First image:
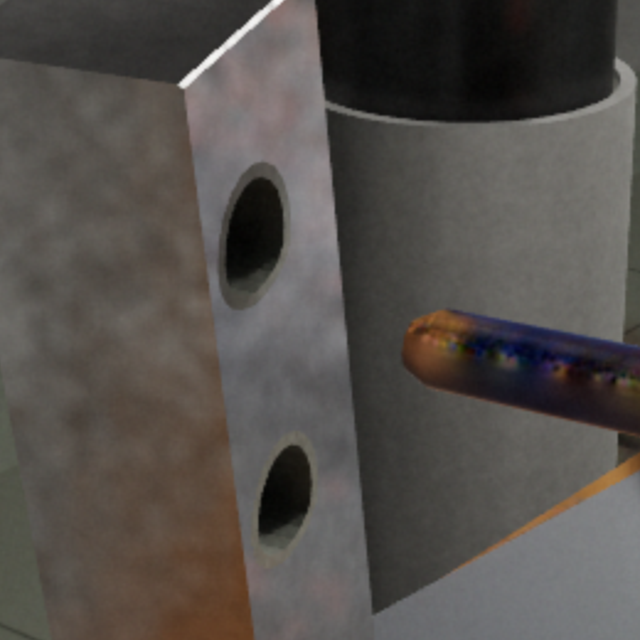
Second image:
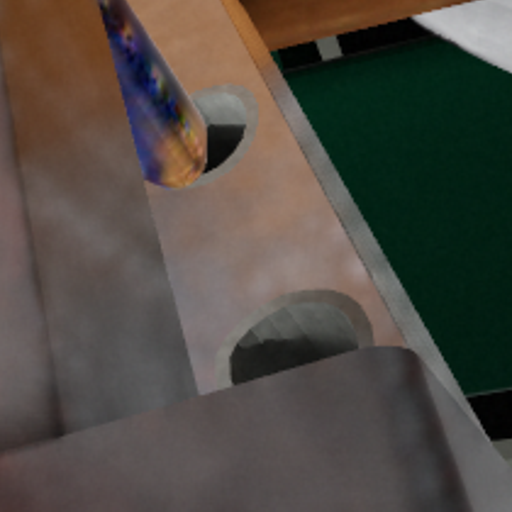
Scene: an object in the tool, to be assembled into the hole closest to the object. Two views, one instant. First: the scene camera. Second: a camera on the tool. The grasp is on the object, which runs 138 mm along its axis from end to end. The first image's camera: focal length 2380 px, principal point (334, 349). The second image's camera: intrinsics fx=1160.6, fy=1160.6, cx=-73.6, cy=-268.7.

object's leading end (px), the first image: (414, 344)
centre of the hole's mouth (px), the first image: (255, 239)
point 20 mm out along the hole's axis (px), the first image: (383, 261)
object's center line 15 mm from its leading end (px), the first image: (511, 366)
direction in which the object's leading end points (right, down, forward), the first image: [-0.87, -0.20, 0.45]
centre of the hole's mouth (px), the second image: (292, 360)
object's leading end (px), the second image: (179, 166)
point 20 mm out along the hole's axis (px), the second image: (214, 258)
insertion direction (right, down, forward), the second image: [0.57, 0.78, 0.27]
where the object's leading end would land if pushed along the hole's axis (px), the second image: (268, 285)
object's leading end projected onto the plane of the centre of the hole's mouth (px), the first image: (260, 315)
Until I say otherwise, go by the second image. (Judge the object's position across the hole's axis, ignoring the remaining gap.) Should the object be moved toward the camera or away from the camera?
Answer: toward the camera
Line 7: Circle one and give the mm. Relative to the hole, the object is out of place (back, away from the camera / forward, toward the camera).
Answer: Back, away from the camera, 11.6 mm
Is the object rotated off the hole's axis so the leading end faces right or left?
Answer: left
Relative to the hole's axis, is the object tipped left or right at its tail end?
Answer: right
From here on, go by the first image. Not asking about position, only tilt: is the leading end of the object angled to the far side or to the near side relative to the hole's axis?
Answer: far side
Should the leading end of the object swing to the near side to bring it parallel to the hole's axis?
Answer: yes
